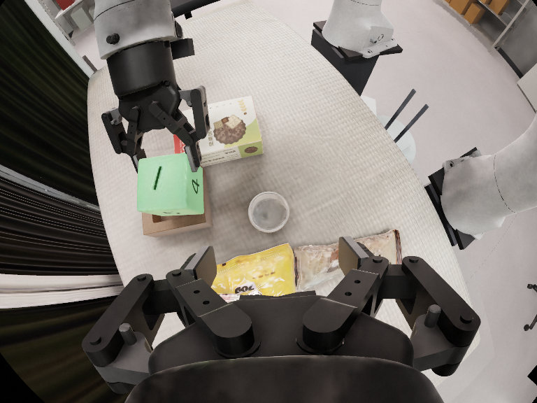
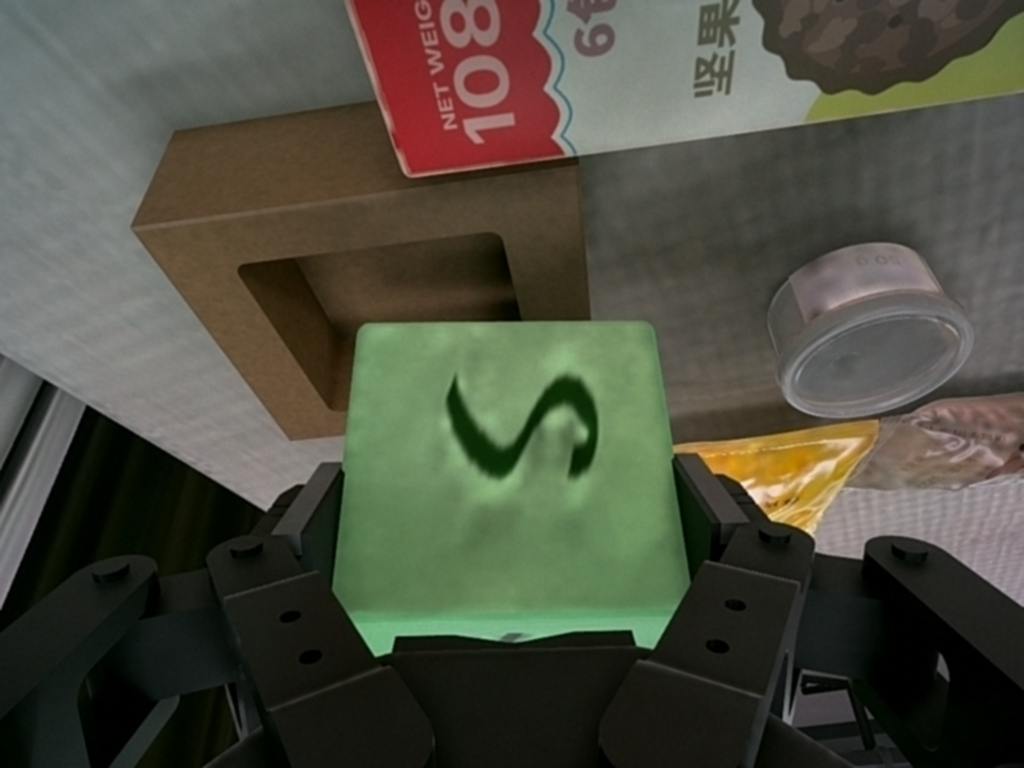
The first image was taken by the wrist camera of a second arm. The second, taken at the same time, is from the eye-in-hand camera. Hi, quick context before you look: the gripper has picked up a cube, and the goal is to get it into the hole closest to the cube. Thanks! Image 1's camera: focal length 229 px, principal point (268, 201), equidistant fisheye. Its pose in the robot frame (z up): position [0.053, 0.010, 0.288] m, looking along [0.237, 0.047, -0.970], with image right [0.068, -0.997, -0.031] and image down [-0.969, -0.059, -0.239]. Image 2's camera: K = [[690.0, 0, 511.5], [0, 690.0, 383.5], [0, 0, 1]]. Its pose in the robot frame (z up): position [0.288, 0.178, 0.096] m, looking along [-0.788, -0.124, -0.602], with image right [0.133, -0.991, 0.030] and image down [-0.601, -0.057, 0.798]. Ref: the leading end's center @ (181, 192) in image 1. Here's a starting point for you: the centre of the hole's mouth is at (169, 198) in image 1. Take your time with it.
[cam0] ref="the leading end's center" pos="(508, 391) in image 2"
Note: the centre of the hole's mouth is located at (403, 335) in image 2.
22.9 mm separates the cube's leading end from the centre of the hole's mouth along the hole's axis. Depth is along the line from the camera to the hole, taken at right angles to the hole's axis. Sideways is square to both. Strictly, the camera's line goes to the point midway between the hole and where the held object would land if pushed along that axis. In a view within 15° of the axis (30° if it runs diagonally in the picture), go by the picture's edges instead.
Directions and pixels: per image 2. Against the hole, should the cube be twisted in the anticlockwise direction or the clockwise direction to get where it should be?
anticlockwise
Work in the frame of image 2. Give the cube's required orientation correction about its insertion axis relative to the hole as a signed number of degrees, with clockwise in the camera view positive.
-9°
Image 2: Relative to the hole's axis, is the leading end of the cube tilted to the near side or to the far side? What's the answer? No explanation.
near side
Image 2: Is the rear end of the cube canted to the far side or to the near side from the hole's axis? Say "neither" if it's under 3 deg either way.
far side
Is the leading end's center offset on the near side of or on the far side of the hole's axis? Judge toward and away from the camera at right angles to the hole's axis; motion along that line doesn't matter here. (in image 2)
near side
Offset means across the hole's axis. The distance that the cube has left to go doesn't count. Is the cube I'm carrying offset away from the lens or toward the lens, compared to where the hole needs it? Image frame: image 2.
It's offset toward the lens.
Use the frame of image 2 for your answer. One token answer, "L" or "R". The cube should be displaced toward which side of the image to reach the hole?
L
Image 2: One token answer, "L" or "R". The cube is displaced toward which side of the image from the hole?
R
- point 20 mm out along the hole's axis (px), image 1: (164, 195)
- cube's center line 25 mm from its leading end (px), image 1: (174, 188)
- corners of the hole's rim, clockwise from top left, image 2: (233, 265), (506, 229), (537, 390), (326, 413)
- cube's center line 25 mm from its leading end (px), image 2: (510, 473)
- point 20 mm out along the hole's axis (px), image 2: (398, 388)
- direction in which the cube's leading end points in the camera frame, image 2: [-0.02, -0.85, 0.52]
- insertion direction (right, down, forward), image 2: [-0.03, -0.80, 0.60]
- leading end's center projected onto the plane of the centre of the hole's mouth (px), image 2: (506, 330)
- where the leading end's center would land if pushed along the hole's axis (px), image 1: (186, 196)
